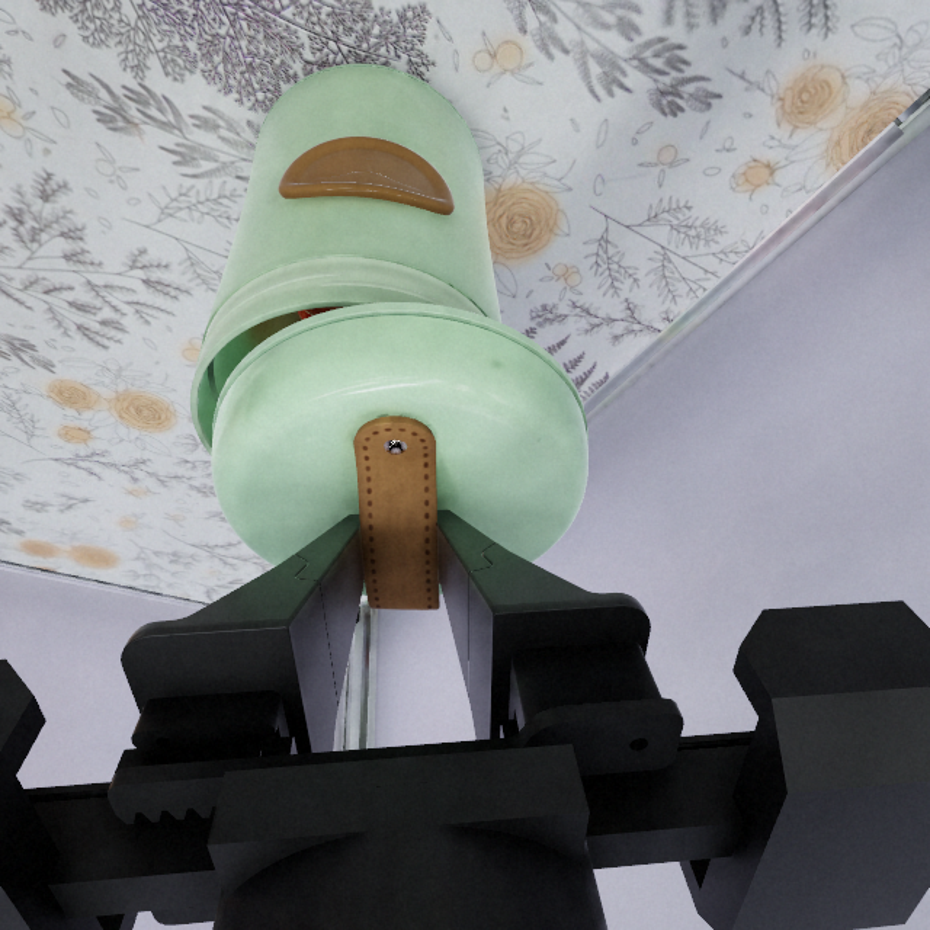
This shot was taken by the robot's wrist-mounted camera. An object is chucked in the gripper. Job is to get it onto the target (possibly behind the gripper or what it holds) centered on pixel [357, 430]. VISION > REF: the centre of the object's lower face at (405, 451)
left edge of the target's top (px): (191, 424)
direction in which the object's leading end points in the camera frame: [-0.05, -0.77, 0.64]
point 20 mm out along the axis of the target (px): (354, 477)
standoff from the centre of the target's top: 15.5 mm
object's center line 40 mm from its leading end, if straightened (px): (405, 564)
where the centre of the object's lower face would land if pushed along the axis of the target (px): (404, 415)
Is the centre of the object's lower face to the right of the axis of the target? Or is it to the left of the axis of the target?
right
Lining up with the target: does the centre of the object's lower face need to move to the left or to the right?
left
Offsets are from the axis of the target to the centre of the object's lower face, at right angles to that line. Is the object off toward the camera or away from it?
toward
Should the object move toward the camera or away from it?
away
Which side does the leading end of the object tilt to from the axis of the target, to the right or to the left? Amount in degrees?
0 degrees
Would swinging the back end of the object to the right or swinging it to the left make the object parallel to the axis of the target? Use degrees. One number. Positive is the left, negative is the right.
0
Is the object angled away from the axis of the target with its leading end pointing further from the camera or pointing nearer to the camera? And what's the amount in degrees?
further, 1 degree
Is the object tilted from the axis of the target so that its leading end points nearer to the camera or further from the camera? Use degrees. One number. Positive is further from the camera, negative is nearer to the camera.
1
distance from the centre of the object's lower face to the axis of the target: 17.4 mm
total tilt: 1 degree
